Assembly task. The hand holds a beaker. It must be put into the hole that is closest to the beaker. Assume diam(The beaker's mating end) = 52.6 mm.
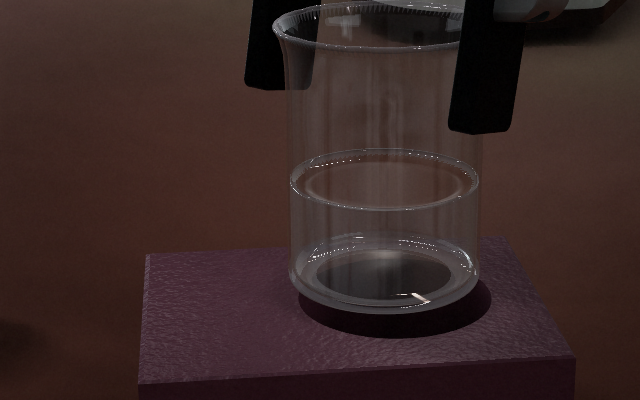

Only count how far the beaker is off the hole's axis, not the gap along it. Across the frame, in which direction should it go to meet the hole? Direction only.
right

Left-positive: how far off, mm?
3.1 mm

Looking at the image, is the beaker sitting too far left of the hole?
Yes
